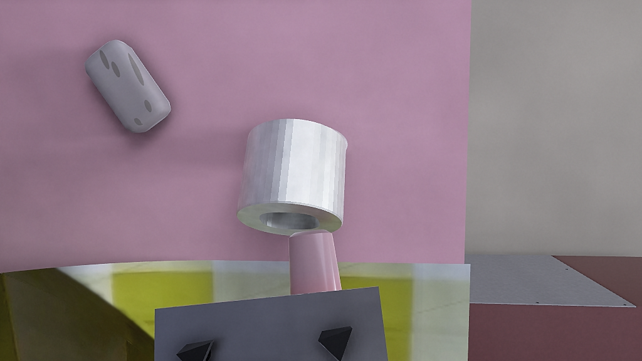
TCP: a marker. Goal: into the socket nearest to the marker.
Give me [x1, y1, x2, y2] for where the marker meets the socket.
[240, 170, 400, 330]
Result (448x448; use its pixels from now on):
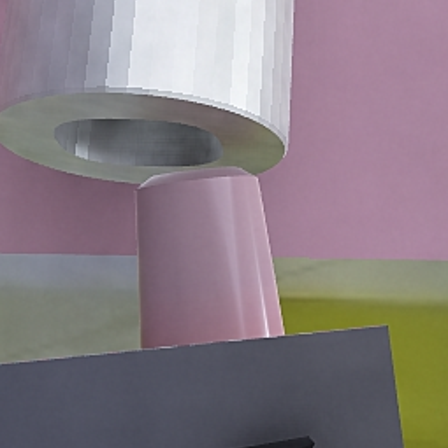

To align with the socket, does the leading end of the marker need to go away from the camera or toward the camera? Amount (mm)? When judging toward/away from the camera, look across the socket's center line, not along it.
Away, 3.2 mm

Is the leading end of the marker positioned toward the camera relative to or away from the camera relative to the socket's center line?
Toward

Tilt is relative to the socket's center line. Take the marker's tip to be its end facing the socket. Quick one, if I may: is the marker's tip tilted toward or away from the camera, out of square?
Toward

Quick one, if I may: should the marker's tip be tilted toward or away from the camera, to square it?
Away

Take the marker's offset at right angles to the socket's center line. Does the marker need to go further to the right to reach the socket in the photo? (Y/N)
N

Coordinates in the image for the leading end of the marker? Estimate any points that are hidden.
(195, 174)

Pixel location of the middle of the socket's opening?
(139, 144)

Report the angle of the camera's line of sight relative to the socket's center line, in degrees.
72.4°

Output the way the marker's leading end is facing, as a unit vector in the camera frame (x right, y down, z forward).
[-0.11, -0.96, 0.24]

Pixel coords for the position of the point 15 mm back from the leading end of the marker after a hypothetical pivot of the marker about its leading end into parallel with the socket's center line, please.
(187, 289)
